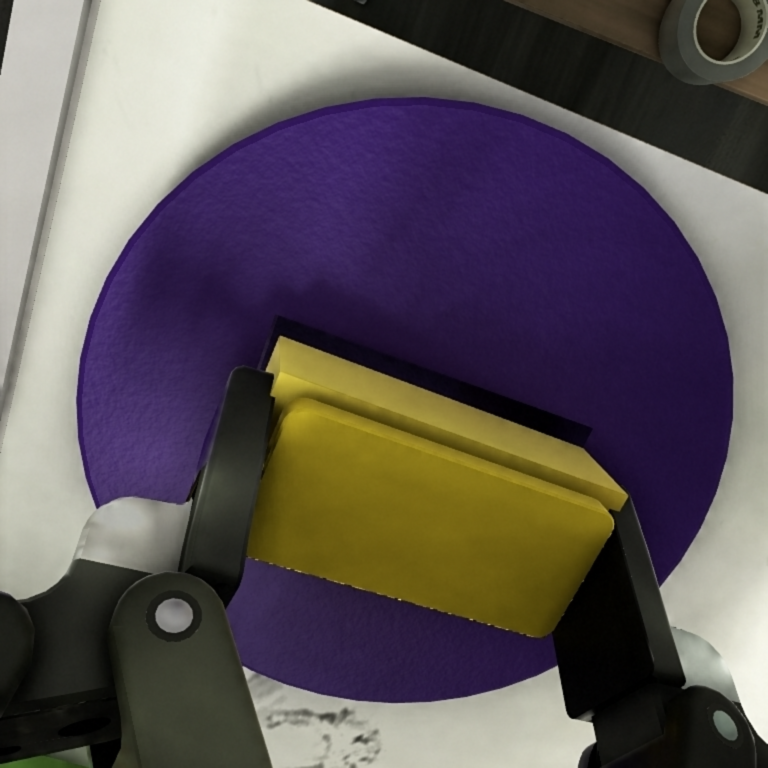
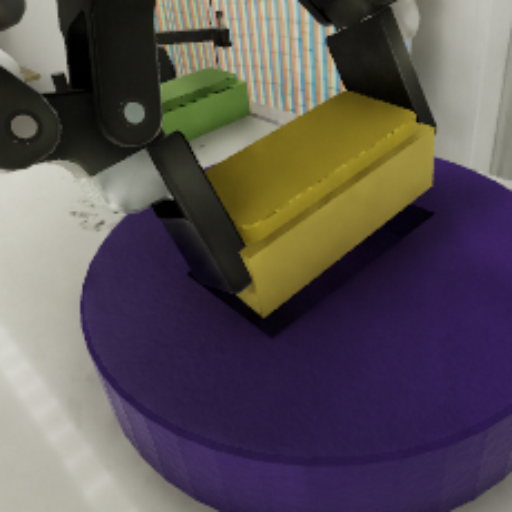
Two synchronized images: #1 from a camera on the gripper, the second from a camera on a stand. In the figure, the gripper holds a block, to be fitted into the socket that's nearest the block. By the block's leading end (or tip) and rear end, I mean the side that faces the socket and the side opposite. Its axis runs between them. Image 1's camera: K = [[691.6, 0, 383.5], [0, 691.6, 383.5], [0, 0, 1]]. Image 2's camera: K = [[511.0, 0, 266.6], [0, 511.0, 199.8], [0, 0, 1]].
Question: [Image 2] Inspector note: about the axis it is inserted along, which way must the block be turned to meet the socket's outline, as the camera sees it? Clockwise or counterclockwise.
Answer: counterclockwise
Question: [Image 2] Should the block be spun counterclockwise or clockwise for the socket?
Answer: Counterclockwise
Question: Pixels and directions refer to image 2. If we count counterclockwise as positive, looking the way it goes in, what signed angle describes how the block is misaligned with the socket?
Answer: -3°
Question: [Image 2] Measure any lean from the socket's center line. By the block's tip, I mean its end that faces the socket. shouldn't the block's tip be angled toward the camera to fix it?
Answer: yes
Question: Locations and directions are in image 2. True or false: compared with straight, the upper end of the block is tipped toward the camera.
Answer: True
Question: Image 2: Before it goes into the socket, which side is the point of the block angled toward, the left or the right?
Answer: It's angled toward the right.
